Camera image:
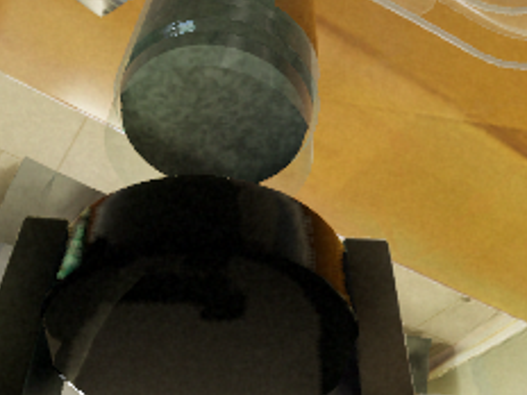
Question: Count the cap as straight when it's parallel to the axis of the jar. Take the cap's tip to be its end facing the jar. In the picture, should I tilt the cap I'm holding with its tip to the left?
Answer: No
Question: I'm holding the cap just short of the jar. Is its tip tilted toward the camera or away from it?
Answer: Away from the camera.
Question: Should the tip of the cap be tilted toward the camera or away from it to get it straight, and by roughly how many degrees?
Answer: Toward the camera, 6°
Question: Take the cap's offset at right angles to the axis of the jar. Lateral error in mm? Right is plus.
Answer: 3 mm
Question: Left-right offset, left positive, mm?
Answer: -3 mm
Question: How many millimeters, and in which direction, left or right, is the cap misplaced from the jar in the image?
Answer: 3 mm, right
